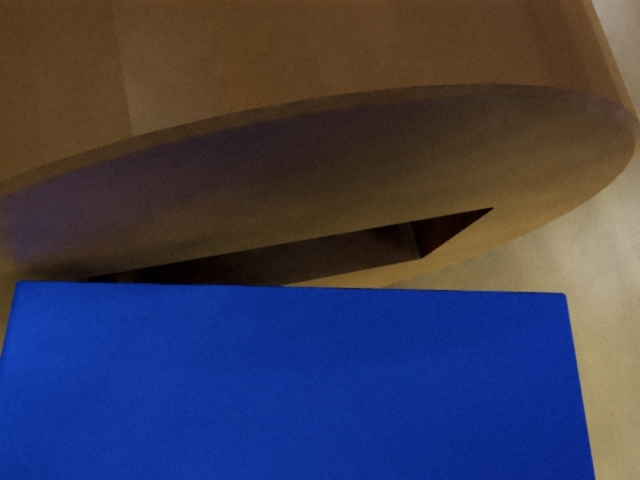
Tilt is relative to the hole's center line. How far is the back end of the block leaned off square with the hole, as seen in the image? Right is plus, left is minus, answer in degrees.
-13°

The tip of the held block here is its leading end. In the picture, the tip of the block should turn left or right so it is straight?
left

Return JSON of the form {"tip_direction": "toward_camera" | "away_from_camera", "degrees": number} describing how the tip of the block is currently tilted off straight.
{"tip_direction": "away_from_camera", "degrees": 8}

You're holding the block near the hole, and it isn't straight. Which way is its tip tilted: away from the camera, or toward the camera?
away

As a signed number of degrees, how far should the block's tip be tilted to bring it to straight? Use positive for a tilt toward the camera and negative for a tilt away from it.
+8°

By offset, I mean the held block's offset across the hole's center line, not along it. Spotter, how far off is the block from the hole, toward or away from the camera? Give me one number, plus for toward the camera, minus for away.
+13.7 mm
